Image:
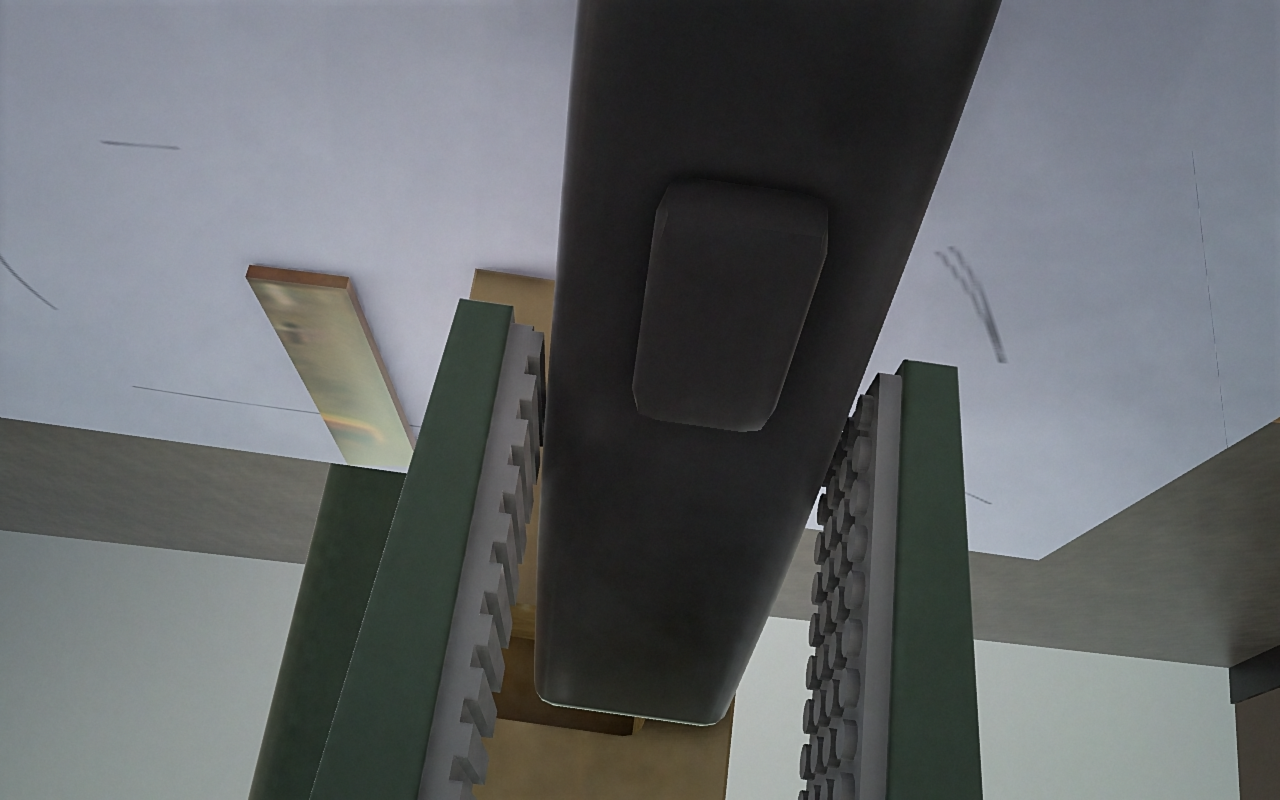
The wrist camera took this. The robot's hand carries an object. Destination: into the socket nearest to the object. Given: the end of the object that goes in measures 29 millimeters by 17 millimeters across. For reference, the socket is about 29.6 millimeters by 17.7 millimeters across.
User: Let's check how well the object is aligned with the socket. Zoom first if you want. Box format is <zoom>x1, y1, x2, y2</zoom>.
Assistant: <zoom>330, 230, 900, 800</zoom>
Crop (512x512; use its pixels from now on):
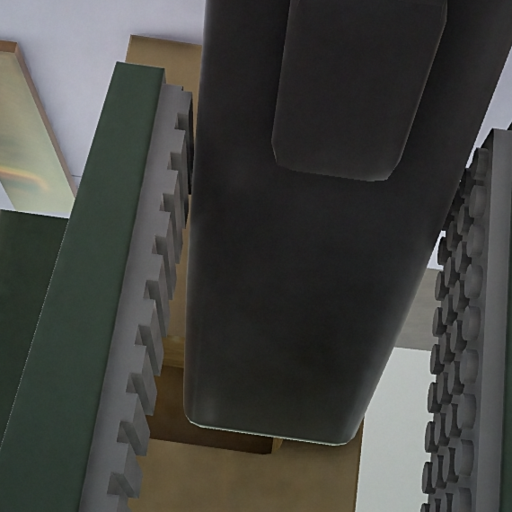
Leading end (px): (272, 390)
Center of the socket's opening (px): (202, 392)
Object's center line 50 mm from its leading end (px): (302, 253)
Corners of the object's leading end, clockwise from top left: (197, 334), (359, 356), (351, 450), (182, 427)
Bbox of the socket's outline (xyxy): [106, 328, 294, 457]
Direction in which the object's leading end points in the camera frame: [-0.08, 0.55, 0.83]
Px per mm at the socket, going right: 5.9
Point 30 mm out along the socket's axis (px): (203, 361)
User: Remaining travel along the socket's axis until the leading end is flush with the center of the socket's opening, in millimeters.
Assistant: Hard to tell from nearly end-on: probably 0 to 14 mm. A look from the side would settle it.
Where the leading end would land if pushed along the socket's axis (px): (271, 393)
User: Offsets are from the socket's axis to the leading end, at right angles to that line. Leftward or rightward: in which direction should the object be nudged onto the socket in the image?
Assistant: Leftward
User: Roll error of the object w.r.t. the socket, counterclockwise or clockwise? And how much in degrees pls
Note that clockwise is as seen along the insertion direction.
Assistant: 0°
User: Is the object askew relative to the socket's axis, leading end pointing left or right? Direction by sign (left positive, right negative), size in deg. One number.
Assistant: 1
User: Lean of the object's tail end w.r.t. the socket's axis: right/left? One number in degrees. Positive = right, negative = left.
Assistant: 1
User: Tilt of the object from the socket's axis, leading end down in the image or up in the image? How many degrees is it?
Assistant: Down, 12°
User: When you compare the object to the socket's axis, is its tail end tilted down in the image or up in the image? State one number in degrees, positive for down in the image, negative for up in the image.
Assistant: -12
